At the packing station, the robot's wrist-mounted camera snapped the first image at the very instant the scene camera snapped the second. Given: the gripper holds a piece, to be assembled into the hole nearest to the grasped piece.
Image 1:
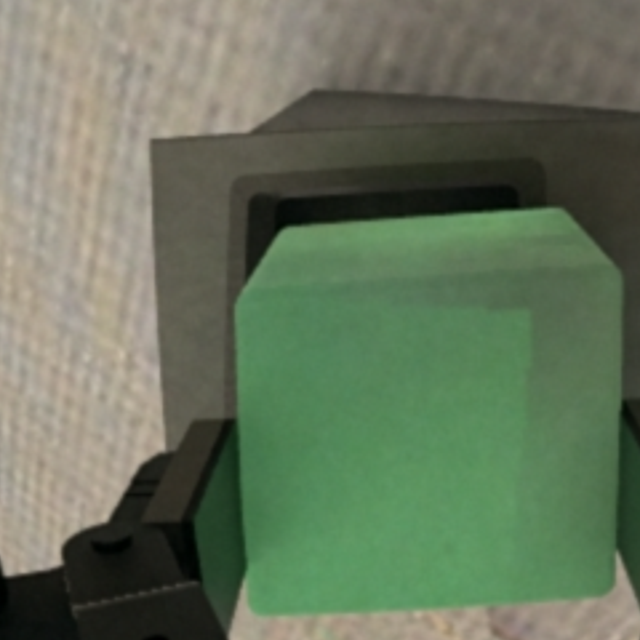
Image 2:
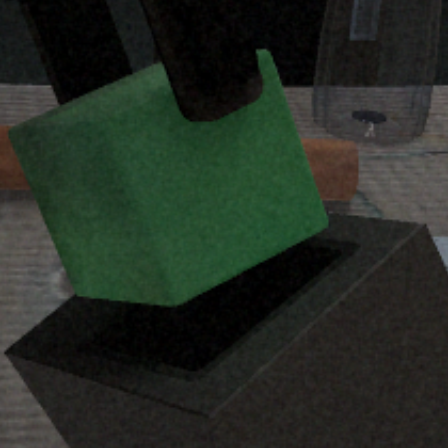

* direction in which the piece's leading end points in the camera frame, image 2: [0.30, 0.88, 0.37]
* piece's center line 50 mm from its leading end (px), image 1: (426, 458)
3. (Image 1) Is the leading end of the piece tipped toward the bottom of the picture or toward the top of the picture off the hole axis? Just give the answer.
up
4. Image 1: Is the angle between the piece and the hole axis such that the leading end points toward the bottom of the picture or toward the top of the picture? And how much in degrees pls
up, 11.2 deg
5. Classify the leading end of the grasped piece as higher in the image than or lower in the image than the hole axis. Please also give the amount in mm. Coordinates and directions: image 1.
lower, 5.5 mm
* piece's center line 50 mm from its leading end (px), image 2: (135, 89)
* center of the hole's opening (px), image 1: (379, 319)
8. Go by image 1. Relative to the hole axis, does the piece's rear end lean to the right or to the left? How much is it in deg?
right, 4.0 deg
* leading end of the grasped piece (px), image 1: (419, 352)
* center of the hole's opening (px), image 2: (213, 298)
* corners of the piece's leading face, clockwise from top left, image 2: (74, 297), (218, 221), (333, 226), (180, 311)
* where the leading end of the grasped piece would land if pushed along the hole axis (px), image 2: (212, 282)
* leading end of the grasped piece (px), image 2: (200, 262)
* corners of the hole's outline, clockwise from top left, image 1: (231, 189), (525, 177), (532, 451), (244, 457)
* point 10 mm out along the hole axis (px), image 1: (375, 324)
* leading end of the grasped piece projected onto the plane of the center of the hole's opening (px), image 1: (421, 348)
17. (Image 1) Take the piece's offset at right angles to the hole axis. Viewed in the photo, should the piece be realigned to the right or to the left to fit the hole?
Left
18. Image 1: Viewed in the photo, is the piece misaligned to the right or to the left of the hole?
Right
